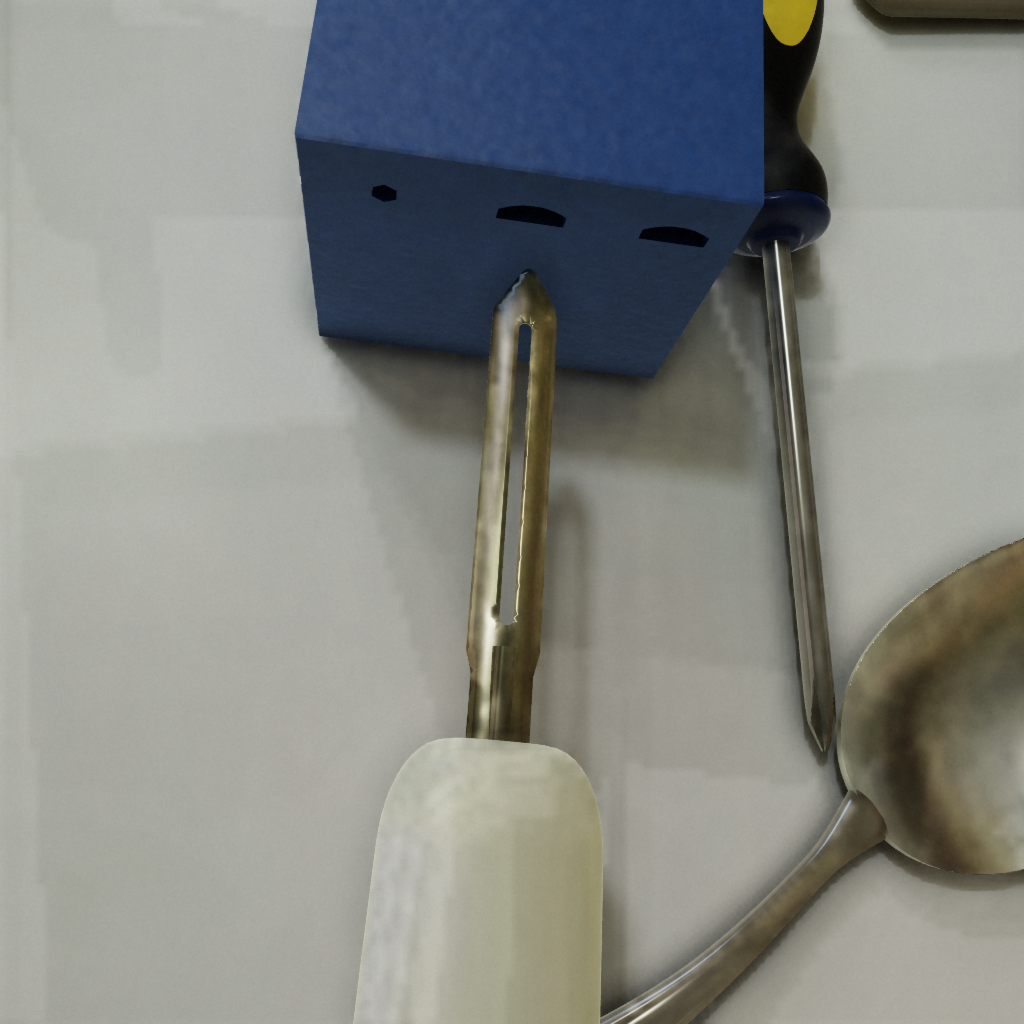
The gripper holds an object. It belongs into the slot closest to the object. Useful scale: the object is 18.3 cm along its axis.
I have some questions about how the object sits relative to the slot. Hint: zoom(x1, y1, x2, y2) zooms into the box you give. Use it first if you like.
zoom(410, 140, 720, 450)
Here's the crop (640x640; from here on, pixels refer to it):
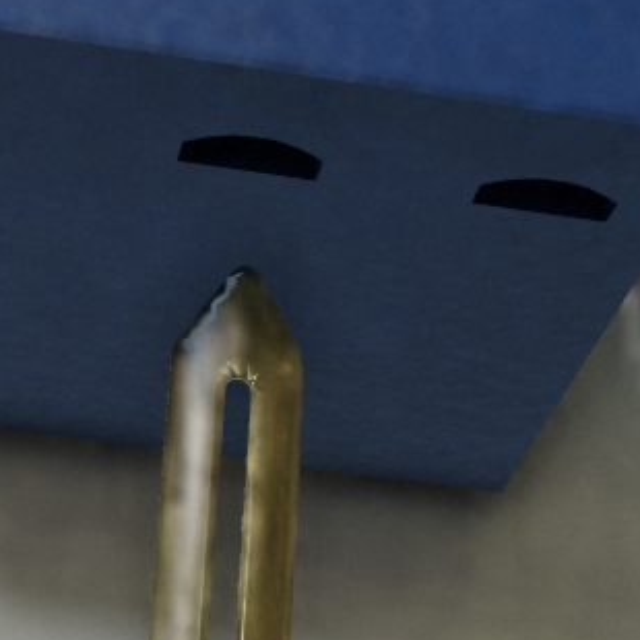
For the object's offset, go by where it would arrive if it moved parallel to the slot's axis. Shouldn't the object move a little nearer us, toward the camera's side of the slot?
Yes
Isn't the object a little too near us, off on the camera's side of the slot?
No
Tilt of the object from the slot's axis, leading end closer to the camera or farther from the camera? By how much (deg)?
0°
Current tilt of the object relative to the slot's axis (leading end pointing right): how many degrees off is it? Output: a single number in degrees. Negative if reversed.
0
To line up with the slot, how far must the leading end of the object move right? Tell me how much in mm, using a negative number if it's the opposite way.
-0.3
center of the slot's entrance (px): (251, 154)
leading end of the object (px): (246, 268)
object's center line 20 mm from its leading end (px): (228, 516)
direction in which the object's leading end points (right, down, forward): [0.07, -0.95, 0.31]
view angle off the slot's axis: 55°
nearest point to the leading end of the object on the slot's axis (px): (244, 246)
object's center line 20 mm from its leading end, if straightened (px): (227, 517)
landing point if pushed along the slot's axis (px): (254, 177)
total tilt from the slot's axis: 0°
